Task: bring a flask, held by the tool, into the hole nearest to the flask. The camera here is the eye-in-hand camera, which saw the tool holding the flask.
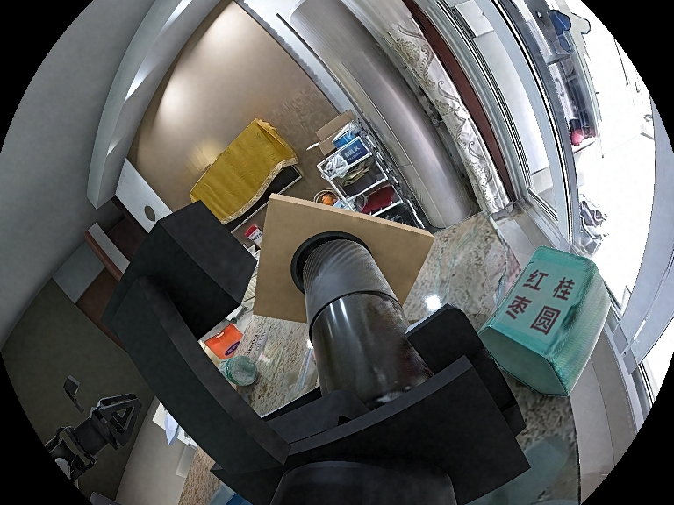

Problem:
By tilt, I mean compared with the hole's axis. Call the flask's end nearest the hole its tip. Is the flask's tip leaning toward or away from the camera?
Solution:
It's leaning away from the camera.
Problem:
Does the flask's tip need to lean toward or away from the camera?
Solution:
It needs to lean toward the camera.
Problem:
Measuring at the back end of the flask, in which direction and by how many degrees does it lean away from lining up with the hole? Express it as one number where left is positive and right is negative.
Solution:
-2.8°
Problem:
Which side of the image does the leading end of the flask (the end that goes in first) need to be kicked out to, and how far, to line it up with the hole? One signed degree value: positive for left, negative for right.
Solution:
-2.8°
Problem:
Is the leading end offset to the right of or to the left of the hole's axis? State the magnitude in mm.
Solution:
Right, 7 mm
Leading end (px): (339, 273)
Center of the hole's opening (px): (332, 269)
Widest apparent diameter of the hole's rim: 73 px
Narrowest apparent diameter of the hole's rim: 62 px
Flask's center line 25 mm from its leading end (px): (343, 285)
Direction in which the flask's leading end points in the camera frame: [-0.15, -0.41, 0.90]
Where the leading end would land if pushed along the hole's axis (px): (338, 268)
